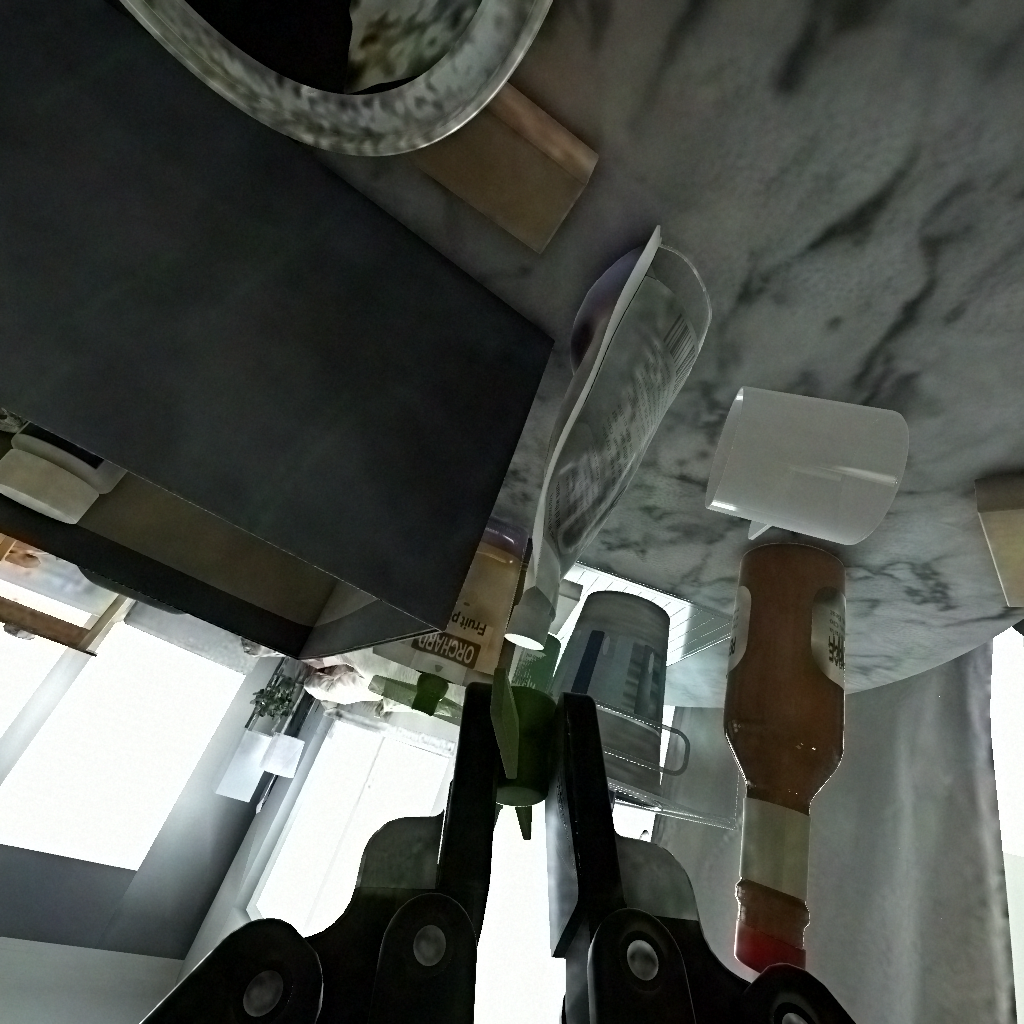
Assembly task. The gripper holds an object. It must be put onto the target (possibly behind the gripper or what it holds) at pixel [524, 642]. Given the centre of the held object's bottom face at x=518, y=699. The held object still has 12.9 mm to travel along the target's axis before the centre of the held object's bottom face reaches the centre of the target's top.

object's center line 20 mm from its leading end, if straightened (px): x=489, y=795
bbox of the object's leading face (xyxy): [481, 680, 556, 717]
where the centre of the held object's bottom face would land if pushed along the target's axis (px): x=535, y=645

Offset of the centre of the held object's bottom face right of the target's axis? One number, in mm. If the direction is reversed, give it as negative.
3

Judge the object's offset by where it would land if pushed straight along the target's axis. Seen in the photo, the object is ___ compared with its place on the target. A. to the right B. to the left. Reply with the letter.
A
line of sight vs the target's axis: 76.0 deg
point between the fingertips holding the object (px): x=521, y=717
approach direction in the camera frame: [0.31, -0.83, 0.45]

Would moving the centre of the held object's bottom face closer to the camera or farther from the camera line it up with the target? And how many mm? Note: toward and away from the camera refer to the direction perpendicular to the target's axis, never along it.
0 mm

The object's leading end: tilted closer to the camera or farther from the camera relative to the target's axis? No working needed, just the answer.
farther

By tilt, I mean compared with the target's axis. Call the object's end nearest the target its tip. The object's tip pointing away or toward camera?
away
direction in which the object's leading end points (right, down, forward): [0.05, -0.68, 0.74]
